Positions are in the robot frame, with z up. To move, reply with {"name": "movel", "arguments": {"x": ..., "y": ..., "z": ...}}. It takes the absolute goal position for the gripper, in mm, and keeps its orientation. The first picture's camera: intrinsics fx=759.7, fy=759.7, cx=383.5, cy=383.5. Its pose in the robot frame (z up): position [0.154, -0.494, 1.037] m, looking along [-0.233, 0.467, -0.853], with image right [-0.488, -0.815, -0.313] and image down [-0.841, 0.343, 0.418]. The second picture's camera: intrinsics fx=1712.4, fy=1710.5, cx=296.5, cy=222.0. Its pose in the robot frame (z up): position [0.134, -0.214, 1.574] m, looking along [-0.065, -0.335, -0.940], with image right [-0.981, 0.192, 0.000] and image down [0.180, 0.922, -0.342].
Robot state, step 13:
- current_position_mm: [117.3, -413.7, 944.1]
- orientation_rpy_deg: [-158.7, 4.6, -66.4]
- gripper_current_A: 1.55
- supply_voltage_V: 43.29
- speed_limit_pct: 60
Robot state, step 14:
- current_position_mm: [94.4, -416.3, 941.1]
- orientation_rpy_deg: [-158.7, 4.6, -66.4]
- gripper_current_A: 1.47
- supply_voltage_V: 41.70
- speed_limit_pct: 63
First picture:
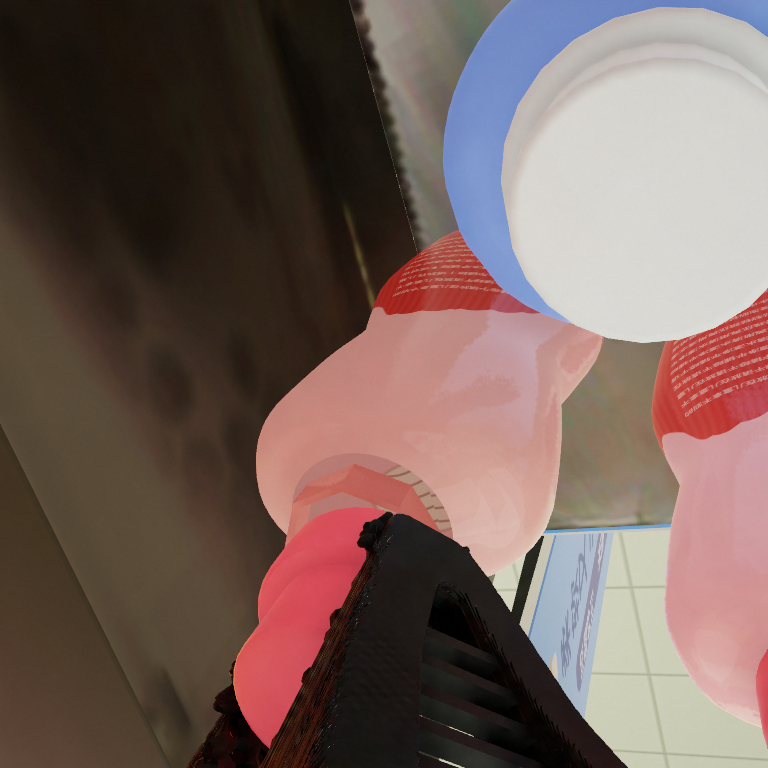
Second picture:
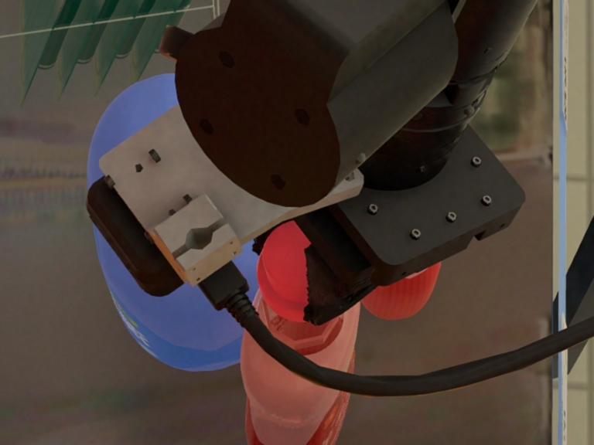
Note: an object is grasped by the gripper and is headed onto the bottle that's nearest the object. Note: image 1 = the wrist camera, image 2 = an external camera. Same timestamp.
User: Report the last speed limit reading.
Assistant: 63%
